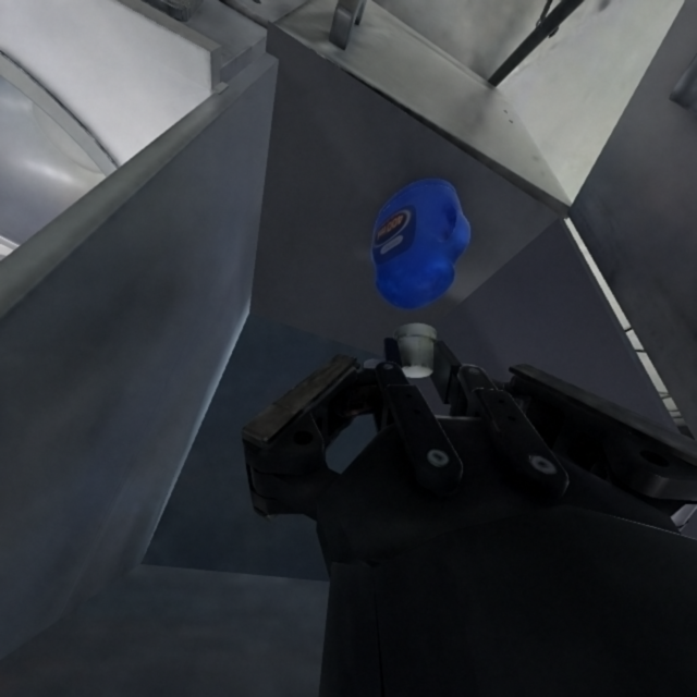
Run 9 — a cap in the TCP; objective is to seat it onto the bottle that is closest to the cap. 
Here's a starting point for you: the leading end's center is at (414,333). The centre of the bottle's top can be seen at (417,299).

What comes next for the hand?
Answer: Tilt the cap's back end 8° nearer to the camera, pivoting on its leading end. Move the cap 2.3 mm to the right. Then guide it straight on.
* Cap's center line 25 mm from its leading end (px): (415,372)
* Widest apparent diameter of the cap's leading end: 43 px
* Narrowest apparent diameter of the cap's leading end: 20 px
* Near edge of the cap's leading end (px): (413,322)
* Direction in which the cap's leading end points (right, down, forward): [0.08, -0.90, 0.43]
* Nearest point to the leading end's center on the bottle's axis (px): (418,333)
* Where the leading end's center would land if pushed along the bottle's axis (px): (413,299)
